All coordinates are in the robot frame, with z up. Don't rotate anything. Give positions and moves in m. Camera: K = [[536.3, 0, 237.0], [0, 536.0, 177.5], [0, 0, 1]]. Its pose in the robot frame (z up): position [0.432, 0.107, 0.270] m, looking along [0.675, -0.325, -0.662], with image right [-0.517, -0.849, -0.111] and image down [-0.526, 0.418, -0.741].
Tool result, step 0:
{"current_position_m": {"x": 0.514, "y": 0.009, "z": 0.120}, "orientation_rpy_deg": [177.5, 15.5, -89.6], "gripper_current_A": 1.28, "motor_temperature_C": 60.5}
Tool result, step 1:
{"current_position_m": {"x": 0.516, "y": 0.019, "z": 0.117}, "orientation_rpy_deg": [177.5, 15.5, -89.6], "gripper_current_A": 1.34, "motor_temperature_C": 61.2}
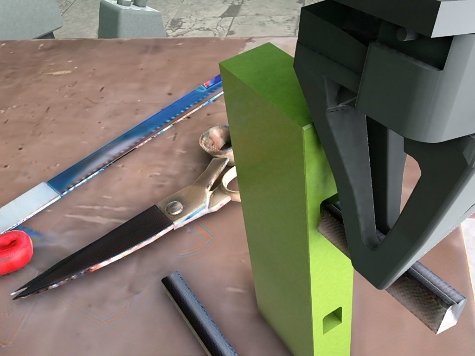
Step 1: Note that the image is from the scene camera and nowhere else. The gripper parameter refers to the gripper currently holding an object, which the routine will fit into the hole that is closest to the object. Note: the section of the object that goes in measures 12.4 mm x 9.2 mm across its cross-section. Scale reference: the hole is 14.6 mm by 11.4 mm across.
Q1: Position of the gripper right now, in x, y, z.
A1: {"x": 0.516, "y": 0.019, "z": 0.117}
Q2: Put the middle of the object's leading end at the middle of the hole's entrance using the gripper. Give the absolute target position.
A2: {"x": 0.517, "y": 0.017, "z": 0.118}
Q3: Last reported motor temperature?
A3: 61.2 C
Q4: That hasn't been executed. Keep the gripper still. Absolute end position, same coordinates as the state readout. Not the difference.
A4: {"x": 0.516, "y": 0.019, "z": 0.117}
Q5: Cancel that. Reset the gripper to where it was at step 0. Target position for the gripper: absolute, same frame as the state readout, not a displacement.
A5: {"x": 0.514, "y": 0.009, "z": 0.120}
